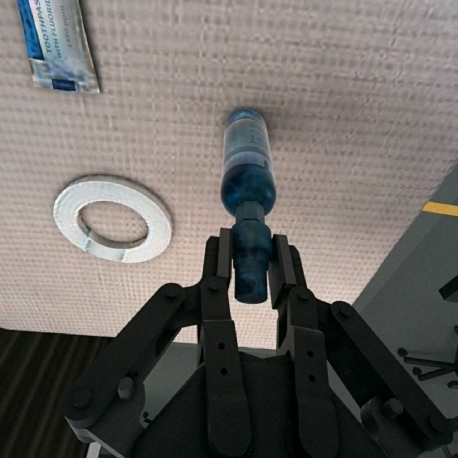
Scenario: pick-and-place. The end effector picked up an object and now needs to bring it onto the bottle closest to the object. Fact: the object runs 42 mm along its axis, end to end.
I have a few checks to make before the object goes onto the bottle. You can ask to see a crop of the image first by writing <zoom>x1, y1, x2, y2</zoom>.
<zoom>160, 180, 320, 340</zoom>
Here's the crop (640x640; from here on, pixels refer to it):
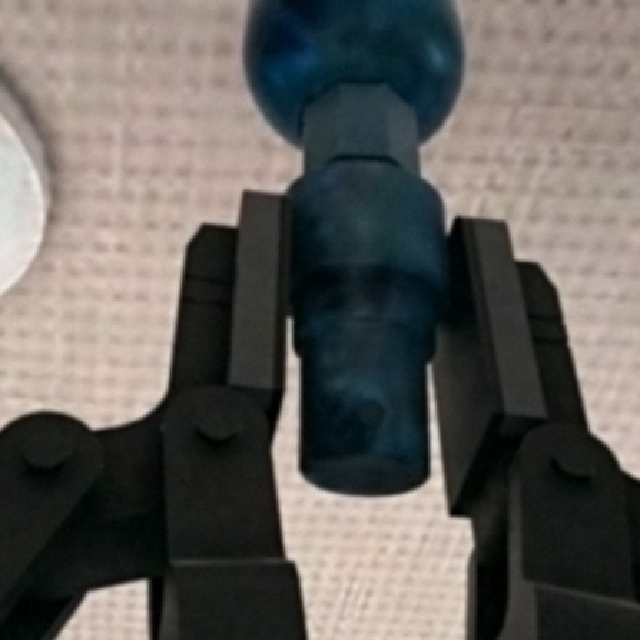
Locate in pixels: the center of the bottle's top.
(360, 199)
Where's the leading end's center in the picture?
(363, 205)
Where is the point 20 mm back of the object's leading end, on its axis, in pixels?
(360, 325)
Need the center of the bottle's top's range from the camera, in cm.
18.5 cm
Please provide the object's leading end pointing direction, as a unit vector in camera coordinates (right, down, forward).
[0.06, -0.83, 0.56]
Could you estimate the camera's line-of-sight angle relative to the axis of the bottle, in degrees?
44°
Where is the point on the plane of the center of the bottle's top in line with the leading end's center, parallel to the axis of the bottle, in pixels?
(362, 188)
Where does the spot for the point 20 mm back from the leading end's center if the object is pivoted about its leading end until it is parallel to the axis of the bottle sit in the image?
(367, 307)
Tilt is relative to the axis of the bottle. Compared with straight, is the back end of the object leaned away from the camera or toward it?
Away from the camera
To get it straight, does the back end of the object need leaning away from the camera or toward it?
Toward the camera
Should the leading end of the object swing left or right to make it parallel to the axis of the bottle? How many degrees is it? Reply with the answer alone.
Left, 3°
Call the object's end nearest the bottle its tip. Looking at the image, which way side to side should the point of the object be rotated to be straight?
Left
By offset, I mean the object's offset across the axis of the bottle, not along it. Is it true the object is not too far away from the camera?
Yes
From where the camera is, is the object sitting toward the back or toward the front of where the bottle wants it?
front
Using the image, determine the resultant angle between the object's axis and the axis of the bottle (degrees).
13°
